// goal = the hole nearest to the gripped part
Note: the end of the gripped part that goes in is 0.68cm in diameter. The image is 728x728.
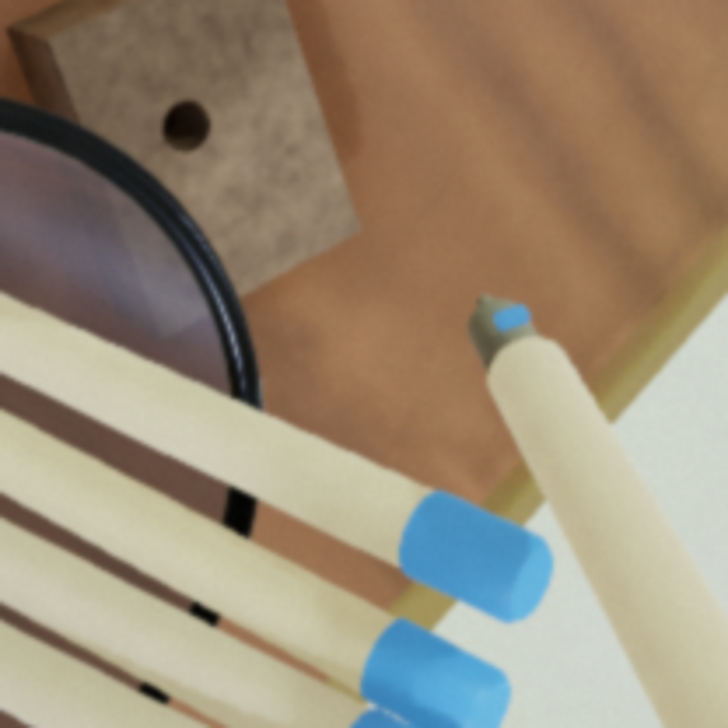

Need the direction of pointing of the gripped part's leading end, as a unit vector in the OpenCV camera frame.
[-0.13, -0.32, 0.94]

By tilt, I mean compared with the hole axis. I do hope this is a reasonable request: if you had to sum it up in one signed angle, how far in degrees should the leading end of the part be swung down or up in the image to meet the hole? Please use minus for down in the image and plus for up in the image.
-17°

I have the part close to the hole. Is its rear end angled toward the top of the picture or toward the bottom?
Bottom

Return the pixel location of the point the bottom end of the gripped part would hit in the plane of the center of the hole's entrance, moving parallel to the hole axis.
(149, 164)

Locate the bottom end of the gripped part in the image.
(482, 299)

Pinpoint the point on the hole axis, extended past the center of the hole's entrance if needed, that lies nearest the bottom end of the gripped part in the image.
(529, 247)

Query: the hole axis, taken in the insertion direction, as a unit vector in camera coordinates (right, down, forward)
[-0.48, -0.15, 0.87]

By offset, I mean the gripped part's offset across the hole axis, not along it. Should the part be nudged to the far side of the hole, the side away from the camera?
Yes

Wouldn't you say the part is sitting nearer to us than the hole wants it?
Yes

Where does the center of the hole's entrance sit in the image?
(186, 126)

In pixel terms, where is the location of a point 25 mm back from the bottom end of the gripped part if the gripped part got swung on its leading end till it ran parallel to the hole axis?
(619, 355)

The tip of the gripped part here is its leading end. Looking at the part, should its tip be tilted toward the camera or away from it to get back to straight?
toward

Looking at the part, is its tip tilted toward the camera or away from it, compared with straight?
away

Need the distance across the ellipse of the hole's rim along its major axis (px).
52

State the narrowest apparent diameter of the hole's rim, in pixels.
46

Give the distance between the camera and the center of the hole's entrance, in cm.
30.3 cm
